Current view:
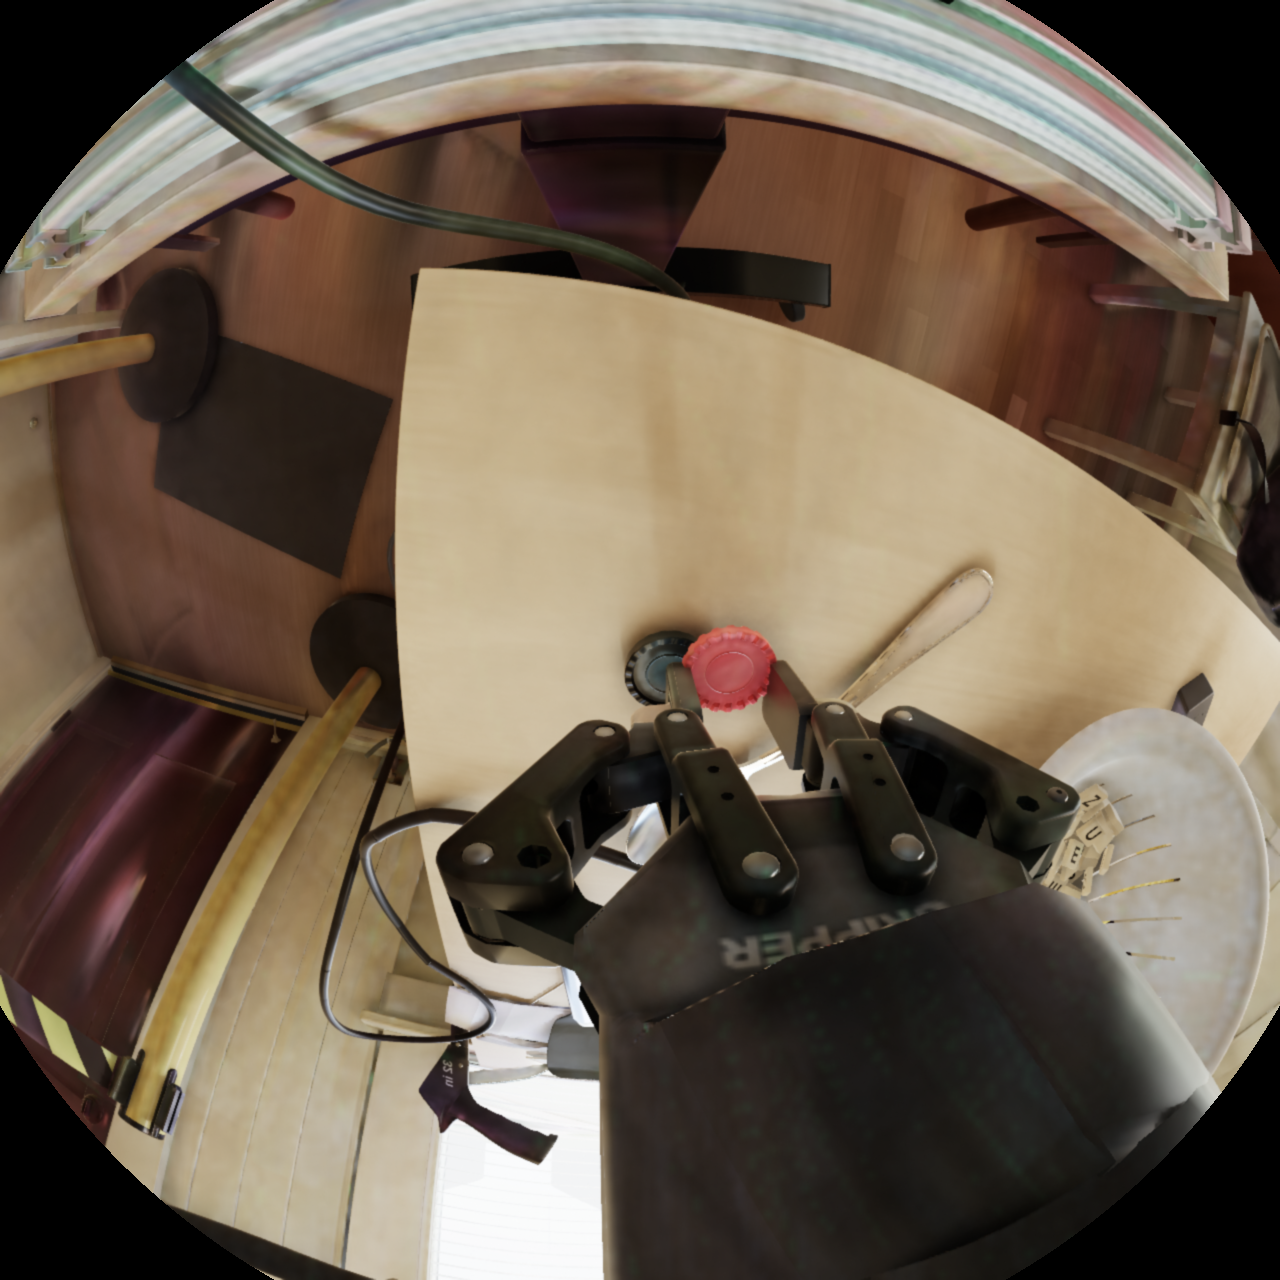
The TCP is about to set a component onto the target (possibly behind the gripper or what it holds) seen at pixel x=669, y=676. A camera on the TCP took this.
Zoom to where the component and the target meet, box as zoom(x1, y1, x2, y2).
zoom(610, 490, 930, 810)
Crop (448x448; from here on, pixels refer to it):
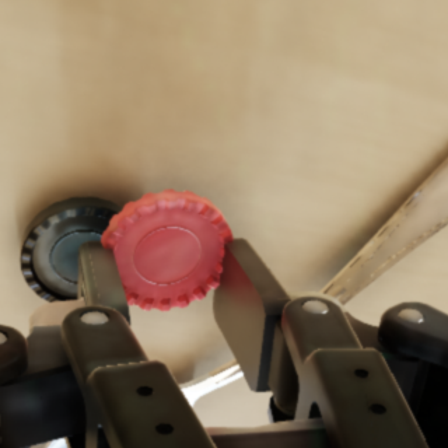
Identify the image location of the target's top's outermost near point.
(69,208)
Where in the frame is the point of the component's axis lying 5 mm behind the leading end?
(168,258)
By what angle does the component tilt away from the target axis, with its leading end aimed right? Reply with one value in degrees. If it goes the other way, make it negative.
-1
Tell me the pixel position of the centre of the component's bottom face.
(164,246)
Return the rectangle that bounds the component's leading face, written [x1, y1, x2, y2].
[99, 188, 228, 299]
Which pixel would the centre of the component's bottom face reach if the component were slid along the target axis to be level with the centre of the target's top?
(159,229)
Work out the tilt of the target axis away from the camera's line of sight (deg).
35
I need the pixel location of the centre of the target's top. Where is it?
(83,261)
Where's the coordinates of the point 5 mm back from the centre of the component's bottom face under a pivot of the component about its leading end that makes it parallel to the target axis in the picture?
(168,258)
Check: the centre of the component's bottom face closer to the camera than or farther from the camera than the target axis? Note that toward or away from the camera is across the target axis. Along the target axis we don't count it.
Closer
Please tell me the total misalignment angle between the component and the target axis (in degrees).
1
